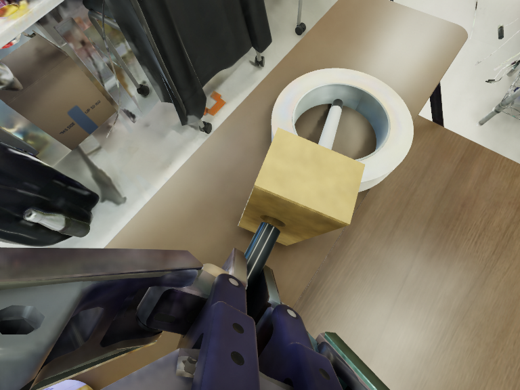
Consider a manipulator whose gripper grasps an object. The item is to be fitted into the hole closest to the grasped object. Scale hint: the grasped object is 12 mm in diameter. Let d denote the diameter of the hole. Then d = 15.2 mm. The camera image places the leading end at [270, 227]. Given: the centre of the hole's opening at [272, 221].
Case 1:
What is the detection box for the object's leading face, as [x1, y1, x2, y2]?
[260, 221, 280, 232]
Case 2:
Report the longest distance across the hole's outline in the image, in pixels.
28
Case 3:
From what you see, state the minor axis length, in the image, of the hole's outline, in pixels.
7
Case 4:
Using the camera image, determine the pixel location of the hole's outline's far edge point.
[271, 224]
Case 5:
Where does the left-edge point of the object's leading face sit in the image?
[260, 222]
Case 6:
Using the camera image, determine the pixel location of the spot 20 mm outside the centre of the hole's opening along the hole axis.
[259, 255]
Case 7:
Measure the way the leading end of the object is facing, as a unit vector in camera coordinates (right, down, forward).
[0.45, -0.83, 0.34]
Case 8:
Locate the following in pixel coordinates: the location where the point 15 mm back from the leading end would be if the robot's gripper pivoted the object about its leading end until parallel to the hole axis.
[261, 253]
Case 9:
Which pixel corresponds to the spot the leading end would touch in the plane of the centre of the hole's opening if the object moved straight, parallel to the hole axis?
[272, 221]
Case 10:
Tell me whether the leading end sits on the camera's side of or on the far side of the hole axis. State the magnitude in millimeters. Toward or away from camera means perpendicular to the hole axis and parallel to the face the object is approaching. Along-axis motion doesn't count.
Can't tell exactly from this view: somewhere between 8.0 mm to the camera's side and 2.0 mm to the far side. I'd look again from closer, or from another side.
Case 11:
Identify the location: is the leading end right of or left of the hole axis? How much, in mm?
0.1 mm right
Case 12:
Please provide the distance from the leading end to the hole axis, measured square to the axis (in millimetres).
0.1
